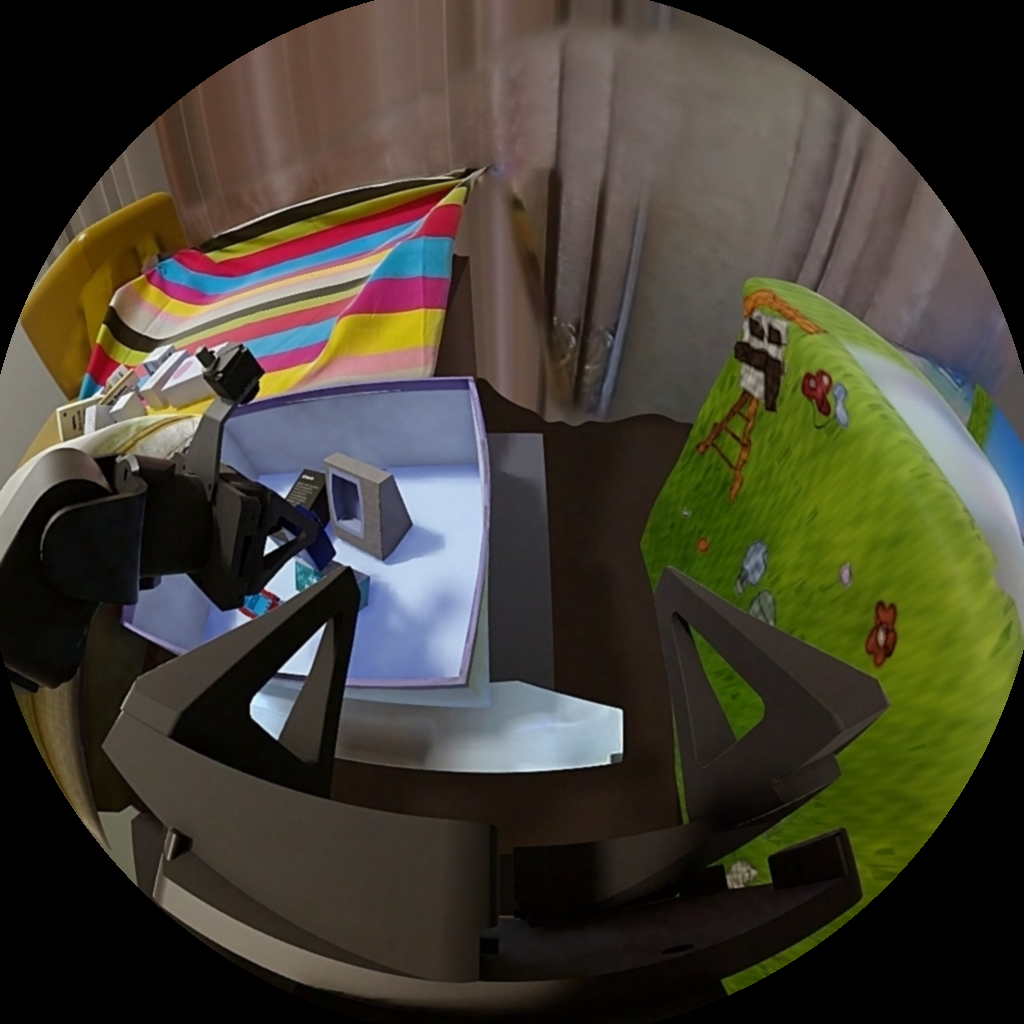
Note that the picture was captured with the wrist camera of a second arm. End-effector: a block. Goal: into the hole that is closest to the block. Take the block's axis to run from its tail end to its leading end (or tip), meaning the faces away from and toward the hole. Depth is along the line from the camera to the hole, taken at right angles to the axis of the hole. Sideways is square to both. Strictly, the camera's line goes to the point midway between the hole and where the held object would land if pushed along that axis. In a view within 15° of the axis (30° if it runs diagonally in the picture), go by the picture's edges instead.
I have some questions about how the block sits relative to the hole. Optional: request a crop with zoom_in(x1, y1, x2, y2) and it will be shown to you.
zoom_in(230, 440, 390, 600)
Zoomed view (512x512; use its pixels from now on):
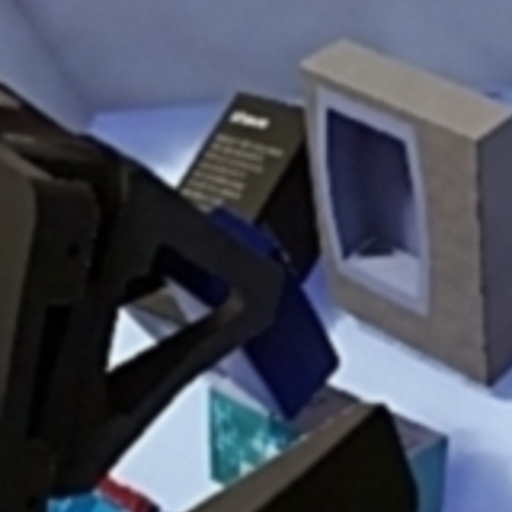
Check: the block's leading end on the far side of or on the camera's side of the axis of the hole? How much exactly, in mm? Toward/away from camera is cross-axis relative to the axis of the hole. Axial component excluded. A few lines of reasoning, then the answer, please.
Leading end at (282, 285), hole at (371, 205)
Gap along the axis ≈ 39.8 mm
Pushed straight in, it lands at (380, 211)
Its miss has a component of 3.5 px towards the camera
Scale that way ≈ 2.0 px/mm
Offset = 3.5 / 2.0 = 1.8 mm
Answer: Camera's side, 1.8 mm
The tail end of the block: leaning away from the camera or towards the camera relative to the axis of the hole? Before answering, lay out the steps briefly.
Leading end at (282, 285)
10 mm back along its center line: (256, 311)
If it were straight, that would be at (255, 305)
The difference has a component of 4.2 px away from the camera
At about 1.73 px/mm, that's 4.2 / 1.73 = 2.4 mm
Its tail end leans asin(2.4 / 10) = 14° that way, so its leading end points towards the camera
Answer: Away
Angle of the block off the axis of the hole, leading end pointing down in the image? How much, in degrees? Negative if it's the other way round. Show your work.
Leading end at (282, 285)
10 mm back along its center line: (256, 311)
If it were straight, that would be at (255, 305)
The difference has a component of 5.7 px down in the image
At about 3.89 px/mm, that's 5.7 / 3.89 = 1.5 mm
Its tail end leans asin(1.5 / 10) = 9° that way, so its leading end points up in the image
Answer: -9
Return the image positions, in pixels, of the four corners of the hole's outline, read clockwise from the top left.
(320, 103), (411, 144), (423, 302), (337, 258)
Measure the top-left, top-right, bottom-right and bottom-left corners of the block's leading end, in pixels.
(214, 199), (284, 244), (349, 365), (280, 319)
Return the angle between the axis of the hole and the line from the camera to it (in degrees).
55°
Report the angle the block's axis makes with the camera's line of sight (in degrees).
75°
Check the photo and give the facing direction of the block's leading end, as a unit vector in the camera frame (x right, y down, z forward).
[0.46, -0.66, 0.60]
